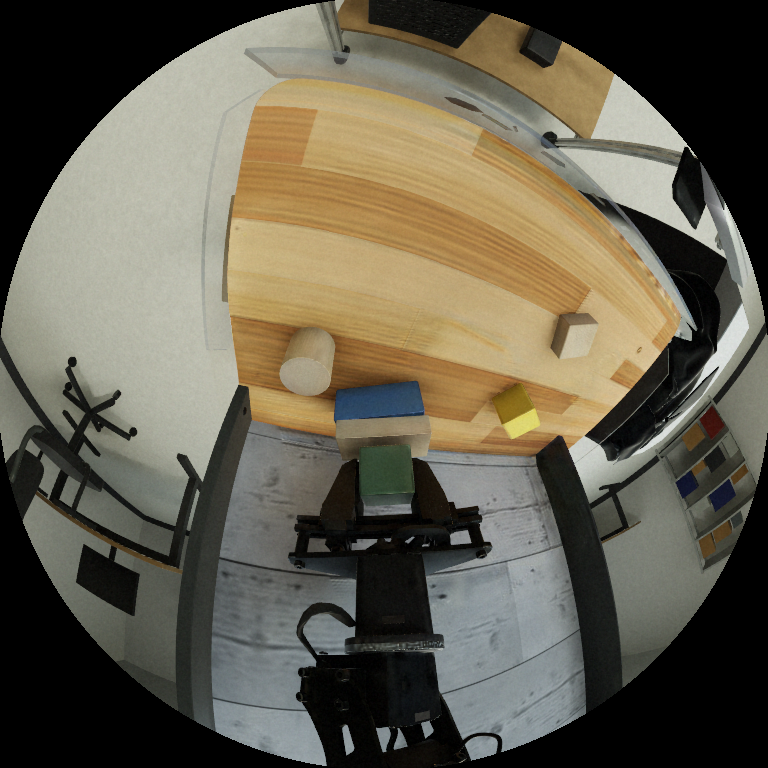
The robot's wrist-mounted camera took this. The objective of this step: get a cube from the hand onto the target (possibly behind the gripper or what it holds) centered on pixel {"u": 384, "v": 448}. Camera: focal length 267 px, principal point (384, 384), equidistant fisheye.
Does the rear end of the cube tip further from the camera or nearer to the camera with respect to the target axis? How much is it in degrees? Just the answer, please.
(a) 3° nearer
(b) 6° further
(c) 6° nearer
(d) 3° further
b

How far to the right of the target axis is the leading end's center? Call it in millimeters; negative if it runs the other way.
0.3

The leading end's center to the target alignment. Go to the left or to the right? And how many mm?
0.3 mm left

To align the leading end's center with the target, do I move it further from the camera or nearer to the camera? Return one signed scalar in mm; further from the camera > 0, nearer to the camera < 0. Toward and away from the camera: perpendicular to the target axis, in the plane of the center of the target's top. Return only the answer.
3.8

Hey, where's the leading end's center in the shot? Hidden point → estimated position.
(385, 454)

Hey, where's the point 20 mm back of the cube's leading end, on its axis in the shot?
(386, 484)

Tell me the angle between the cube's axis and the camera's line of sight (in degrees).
66

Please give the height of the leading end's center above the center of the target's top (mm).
6.8

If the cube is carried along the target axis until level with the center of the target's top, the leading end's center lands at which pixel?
(384, 445)
